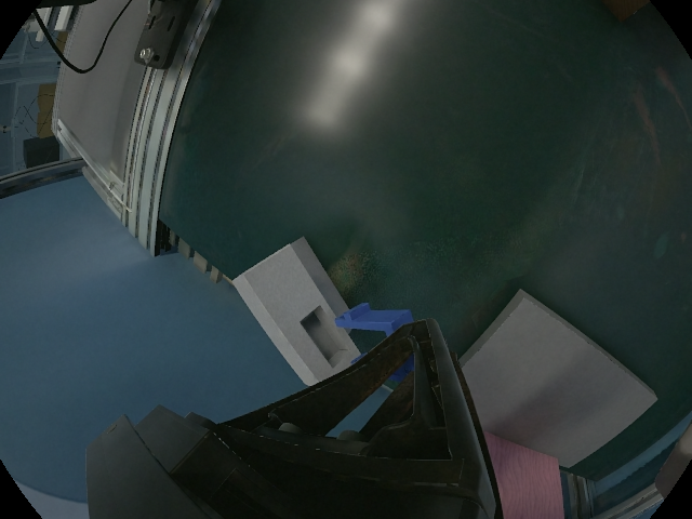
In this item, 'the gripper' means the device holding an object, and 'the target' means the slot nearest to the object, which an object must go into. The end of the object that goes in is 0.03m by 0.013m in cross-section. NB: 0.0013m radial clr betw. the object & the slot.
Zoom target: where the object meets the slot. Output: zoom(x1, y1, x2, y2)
zoom(260, 270, 400, 410)
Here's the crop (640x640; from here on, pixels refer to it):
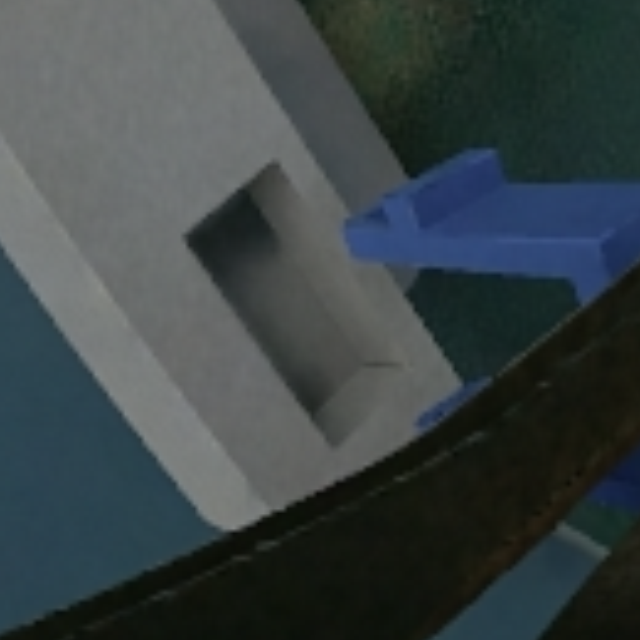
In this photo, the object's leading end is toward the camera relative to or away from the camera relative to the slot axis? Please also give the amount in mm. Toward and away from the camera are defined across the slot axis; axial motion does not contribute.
away, 10.9 mm
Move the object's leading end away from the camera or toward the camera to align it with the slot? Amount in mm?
toward, 10.9 mm
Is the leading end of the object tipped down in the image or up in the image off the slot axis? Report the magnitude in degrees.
up, 4°
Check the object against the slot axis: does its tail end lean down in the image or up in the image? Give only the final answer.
down
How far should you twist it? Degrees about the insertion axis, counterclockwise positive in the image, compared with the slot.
+13
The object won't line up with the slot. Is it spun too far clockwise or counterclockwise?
It's spun 13° too far clockwise.
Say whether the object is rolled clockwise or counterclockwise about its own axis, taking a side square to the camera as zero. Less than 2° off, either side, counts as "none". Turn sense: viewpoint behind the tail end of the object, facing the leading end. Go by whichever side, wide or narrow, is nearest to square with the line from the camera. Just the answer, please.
counterclockwise
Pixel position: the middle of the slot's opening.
(304, 307)
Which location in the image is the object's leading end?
(413, 319)
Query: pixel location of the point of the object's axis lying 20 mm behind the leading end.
(523, 335)
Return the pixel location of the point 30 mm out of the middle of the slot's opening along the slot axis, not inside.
(460, 310)
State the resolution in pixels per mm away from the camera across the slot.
7.2
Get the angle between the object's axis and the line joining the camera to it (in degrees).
36°
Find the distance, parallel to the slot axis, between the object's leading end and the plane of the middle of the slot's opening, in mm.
7.1 mm
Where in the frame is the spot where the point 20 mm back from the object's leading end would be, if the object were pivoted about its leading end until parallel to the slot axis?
(524, 322)
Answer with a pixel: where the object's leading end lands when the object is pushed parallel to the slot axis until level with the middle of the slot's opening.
(379, 318)
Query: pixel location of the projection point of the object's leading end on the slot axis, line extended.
(336, 308)
